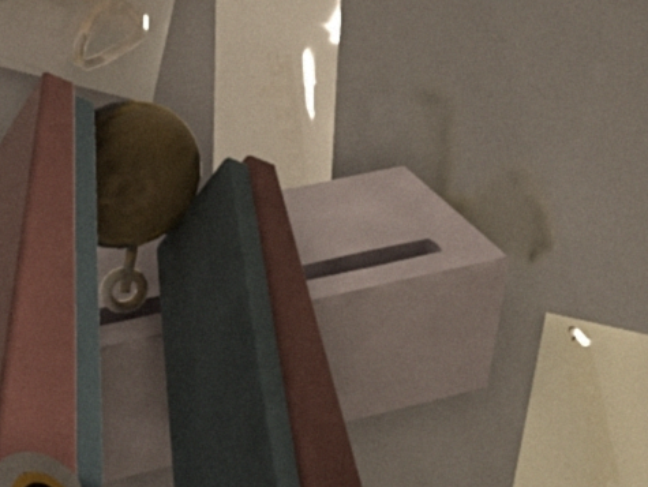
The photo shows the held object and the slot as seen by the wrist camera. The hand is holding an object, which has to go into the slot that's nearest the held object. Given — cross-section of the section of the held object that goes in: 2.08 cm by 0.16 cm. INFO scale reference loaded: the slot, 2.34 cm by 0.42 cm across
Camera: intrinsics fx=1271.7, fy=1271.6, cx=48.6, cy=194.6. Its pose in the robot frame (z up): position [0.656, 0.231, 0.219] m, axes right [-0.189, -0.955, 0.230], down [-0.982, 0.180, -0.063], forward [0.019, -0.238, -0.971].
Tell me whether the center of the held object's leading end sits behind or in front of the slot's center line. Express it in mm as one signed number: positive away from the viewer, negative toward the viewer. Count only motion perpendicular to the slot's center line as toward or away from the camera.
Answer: -0.4
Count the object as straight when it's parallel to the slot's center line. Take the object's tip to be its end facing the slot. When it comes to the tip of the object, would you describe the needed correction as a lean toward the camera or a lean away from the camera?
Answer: Away
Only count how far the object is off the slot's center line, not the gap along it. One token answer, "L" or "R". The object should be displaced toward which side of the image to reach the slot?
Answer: R
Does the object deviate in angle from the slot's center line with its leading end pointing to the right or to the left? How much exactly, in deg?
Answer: Left, 1 deg
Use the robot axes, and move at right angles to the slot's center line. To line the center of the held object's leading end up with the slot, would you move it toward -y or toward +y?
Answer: -y
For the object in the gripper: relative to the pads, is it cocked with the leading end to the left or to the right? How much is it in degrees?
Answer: Right, 26 deg
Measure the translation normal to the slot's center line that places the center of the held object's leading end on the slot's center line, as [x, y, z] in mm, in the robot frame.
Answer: [0.1, -0.7, -0.1]
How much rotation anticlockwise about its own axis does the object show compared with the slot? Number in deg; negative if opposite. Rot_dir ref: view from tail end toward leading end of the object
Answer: -9
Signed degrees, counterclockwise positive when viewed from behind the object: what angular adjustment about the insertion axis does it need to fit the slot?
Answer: +9
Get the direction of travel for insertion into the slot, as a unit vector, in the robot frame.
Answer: [-0.84, 0.00, -0.54]
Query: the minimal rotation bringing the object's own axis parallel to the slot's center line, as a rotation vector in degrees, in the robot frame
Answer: [-2, -6, 3]
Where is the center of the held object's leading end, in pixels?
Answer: (123, 311)
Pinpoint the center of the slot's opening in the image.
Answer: (128, 310)
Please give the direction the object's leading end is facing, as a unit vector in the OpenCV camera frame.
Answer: [0.01, 0.92, 0.40]
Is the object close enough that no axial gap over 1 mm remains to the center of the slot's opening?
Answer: Yes
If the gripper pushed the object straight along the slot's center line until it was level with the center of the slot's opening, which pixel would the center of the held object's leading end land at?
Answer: (123, 312)
